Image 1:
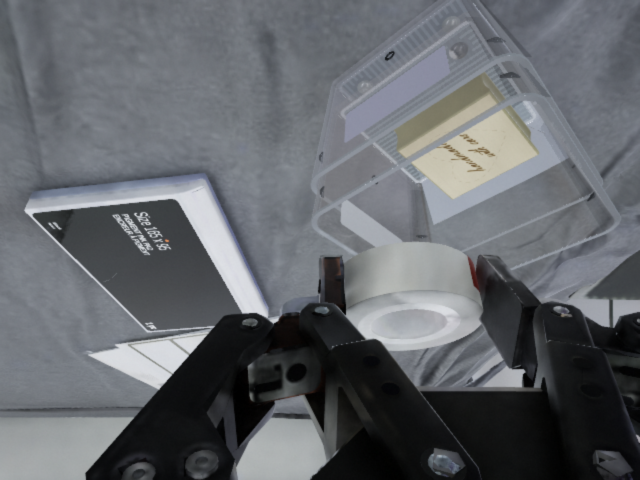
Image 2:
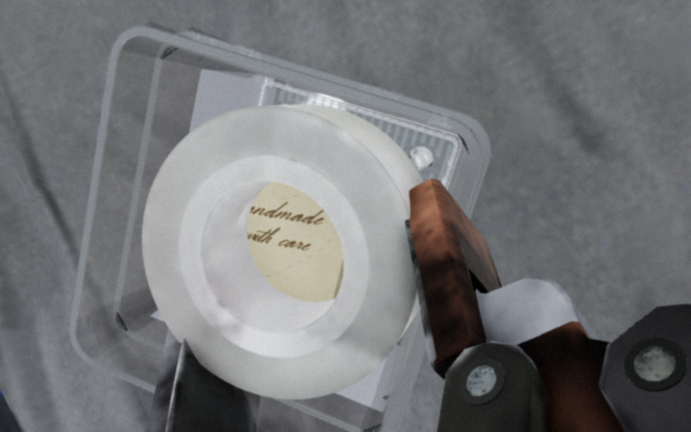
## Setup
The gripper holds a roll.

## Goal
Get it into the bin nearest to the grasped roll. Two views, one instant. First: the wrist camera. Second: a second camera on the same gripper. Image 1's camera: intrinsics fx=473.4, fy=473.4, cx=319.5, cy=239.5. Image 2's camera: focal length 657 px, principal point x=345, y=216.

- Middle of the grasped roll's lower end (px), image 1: x=402, y=278
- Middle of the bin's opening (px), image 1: x=466, y=224
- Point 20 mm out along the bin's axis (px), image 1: x=477, y=263
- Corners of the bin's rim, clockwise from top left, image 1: x=308, y=222, x=531, y=91, x=619, y=225, x=429, y=299
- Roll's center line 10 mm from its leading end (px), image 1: x=405, y=302
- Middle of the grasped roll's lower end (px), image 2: x=308, y=237
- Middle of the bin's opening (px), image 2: x=247, y=258
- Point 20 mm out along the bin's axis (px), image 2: x=209, y=281
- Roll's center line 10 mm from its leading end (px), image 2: x=289, y=247
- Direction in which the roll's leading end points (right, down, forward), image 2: [0.31, -0.17, 0.94]
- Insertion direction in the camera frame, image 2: [0.30, -0.21, 0.93]
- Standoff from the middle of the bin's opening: 27.8 mm
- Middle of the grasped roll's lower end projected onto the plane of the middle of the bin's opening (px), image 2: x=348, y=210
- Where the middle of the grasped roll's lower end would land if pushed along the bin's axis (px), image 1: x=394, y=221
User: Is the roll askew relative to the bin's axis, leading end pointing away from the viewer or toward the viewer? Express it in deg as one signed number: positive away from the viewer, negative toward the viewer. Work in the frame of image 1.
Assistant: -2
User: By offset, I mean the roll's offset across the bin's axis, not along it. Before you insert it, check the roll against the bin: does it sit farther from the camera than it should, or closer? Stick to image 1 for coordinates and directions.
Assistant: Closer
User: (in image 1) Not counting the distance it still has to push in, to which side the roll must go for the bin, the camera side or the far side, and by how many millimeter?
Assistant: To the far side, 11.6 mm.
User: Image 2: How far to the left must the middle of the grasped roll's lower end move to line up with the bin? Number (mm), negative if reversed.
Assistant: 27.5
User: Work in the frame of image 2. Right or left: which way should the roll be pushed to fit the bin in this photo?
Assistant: It should be pushed to the left.
